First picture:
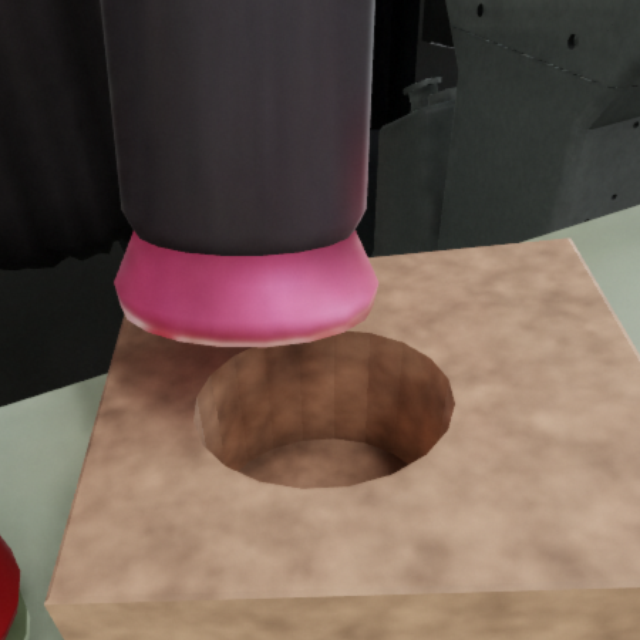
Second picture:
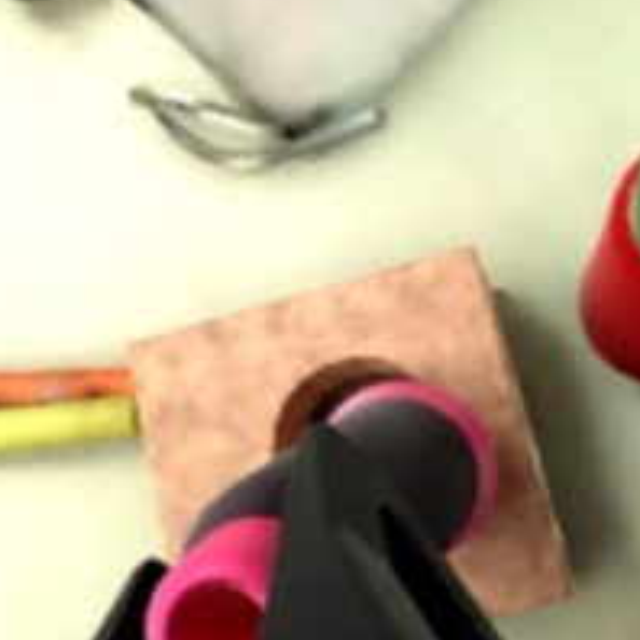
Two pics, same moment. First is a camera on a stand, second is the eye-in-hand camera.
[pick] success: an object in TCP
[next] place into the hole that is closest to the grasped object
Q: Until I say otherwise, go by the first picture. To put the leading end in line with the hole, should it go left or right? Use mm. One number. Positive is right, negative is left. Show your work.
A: Leading end at x=245, y=299, hole at x=320, y=400
Gap along the axis ≈ 13.1 mm
Pushed straight in, it lands at x=253, y=368
Its miss has a component of 64.2 px left
Scale that way ≈ 5.94 px/mm
Offset = 64.2 / 5.94 = 10.8 mm
Answer: 10.8
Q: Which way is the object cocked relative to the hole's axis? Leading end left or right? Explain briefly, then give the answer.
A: Leading end at x=245, y=299
30 mm back along its center line: x=248, y=71
If it were straight, that would be at x=221, y=82
The difference has a component of 25.8 px right
At about 7.75 px/mm, that's 25.8 / 7.75 = 3.3 mm
Its rear end leans asin(3.3 / 30) = 6° that way, so its leading end points left
Answer: left
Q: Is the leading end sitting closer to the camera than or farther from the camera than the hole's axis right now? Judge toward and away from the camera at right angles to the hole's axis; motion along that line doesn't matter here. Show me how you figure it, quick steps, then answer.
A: The first picture: leading end at x=245, y=299, hole at x=320, y=400
The second picture: leading end at x=406, y=469, hole at x=358, y=442
Let g be the gap along the axis, d the offset away from the first picture's camera, and s the offset to the right in the first picture
s ≈ -10.8 mm
In the first picture it looks 16.4 mm out along the axis: 0.79 g + 0.61 d + 0.04 s = 16.4
In the second picture it looks 2.2 mm across the axis (down is positive): 0.81 d + 0.59 s = 2.2
Solving: g = 13.1 mm, d = 10.6 mm
Answer: farther
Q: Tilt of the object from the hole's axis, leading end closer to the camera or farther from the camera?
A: closer
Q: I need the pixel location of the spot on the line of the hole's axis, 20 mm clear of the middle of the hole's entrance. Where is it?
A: x=317, y=285
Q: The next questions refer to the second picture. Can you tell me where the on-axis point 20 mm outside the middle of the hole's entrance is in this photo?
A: x=340, y=435
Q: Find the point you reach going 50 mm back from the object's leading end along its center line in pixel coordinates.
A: x=346, y=519
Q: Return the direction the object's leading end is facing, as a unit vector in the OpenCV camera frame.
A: [0.17, 0.02, 0.99]
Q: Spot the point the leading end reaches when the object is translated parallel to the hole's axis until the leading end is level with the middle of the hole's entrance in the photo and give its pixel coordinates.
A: x=415, y=472
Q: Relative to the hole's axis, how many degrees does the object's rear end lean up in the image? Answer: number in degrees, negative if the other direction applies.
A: -12
